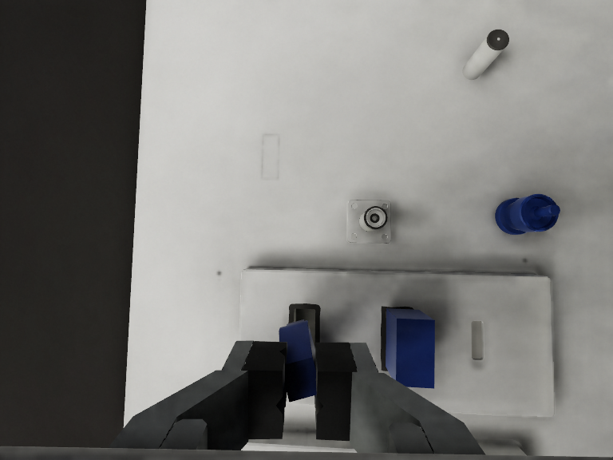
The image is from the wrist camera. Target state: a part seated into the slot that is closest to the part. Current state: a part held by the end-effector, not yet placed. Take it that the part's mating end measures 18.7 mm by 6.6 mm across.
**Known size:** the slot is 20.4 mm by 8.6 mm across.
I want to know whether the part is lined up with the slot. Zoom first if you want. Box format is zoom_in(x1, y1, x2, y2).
zoom_in(240, 280, 380, 420)
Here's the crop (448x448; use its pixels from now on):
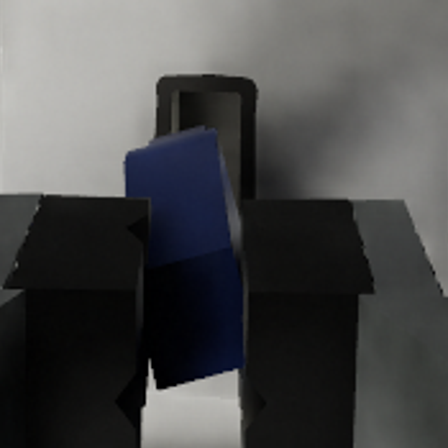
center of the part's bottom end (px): [198, 214]
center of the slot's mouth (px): [204, 177]
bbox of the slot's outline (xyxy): [166, 89, 241, 267]
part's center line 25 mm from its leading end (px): [195, 308]
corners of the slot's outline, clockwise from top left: [170, 89], [241, 92], [238, 267], [166, 263]
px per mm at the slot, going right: 8.4
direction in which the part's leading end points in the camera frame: [0.00, 0.07, 1.00]
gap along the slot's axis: 6.7 mm
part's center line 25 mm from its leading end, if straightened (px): [176, 310]

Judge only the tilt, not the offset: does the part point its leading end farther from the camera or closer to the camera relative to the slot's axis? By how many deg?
farther, 1 deg

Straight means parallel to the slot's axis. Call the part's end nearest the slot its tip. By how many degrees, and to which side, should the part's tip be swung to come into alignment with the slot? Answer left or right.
3 degrees, right

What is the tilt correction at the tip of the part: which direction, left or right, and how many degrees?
Right, 3°

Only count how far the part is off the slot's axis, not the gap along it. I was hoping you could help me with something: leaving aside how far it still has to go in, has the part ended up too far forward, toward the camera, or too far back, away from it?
back

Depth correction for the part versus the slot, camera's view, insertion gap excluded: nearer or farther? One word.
nearer

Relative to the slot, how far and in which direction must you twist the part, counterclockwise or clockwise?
Twist it 16° clockwise.

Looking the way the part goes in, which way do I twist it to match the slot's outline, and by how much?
Clockwise, 16°

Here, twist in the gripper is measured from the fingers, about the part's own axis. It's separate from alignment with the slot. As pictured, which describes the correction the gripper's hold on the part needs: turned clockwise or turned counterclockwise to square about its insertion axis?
It needs to be turned clockwise.
